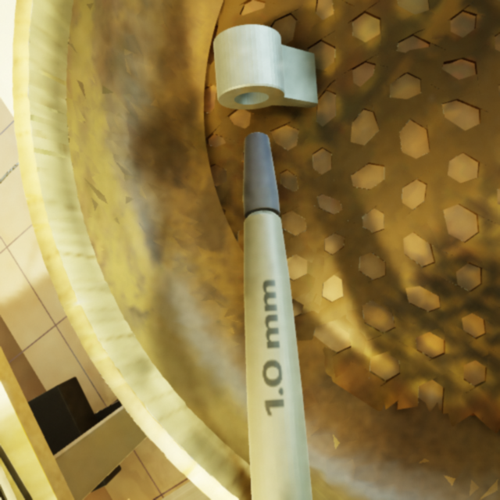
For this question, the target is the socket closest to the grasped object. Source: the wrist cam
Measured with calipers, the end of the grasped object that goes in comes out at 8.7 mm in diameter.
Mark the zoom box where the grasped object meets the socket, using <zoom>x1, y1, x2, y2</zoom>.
<zoom>130, 10, 330, 210</zoom>
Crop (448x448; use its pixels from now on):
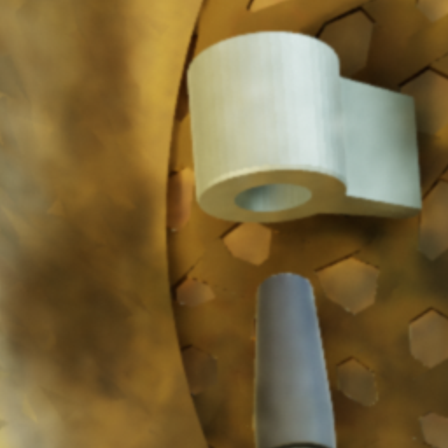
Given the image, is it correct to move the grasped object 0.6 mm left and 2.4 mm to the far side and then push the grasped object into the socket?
Not yet. Tilt the grasped object's back end 21° to the far side, pivoting on its leading end. Then make that move, and guide it straight in.
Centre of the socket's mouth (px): [272, 198]
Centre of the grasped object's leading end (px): [284, 288]
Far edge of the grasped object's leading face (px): [285, 304]
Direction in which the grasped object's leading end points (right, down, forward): [-0.06, -0.94, 0.34]
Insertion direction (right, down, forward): [-0.08, -1.00, -0.01]
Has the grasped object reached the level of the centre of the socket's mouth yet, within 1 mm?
No
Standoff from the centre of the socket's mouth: 12.4 mm
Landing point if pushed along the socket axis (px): [276, 191]
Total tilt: 21°
